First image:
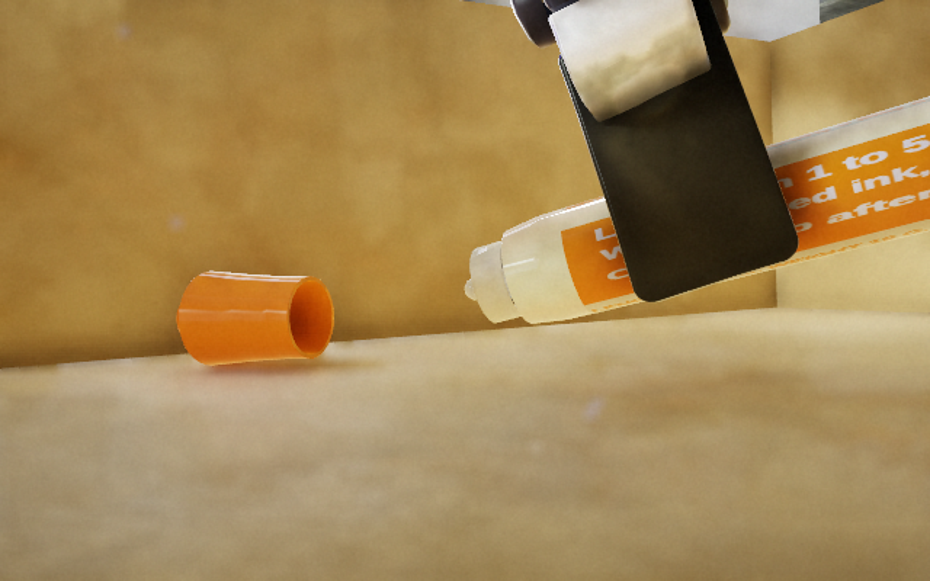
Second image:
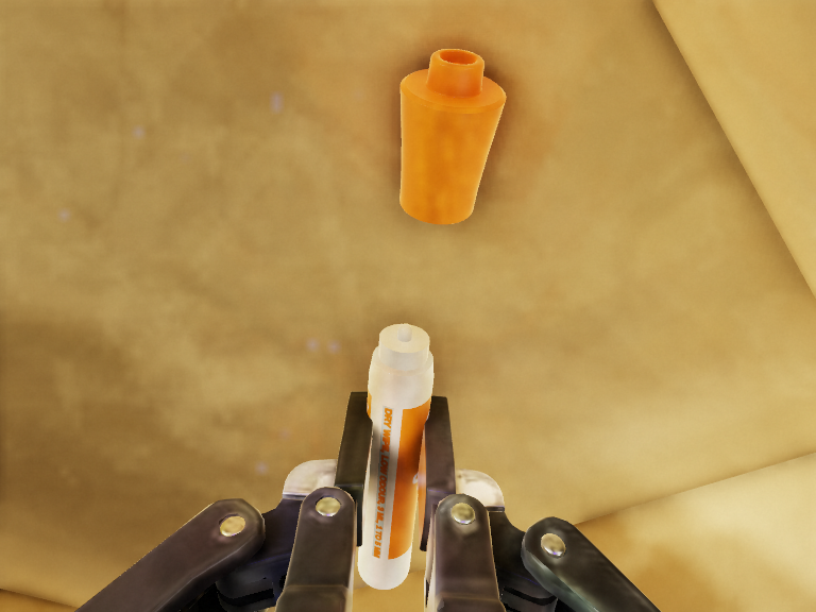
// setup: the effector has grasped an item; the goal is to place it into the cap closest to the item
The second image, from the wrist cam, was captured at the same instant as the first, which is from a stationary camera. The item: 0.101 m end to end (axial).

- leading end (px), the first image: (465, 291)
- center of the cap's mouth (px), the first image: (311, 317)
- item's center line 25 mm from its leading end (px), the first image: (611, 251)
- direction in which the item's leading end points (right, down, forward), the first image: [-0.90, 0.25, 0.37]
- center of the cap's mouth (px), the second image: (436, 202)
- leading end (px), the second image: (405, 324)
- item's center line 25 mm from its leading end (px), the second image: (398, 401)
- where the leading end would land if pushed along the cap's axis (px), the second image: (419, 213)
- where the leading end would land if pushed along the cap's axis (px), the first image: (299, 294)

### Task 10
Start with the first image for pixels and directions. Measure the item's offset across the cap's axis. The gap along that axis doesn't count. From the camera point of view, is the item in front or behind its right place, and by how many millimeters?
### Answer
In front, 3.7 mm

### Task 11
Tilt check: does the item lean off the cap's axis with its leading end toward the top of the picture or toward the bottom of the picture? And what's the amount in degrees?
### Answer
13 deg down

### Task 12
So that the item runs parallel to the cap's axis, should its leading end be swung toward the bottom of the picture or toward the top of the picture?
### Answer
up
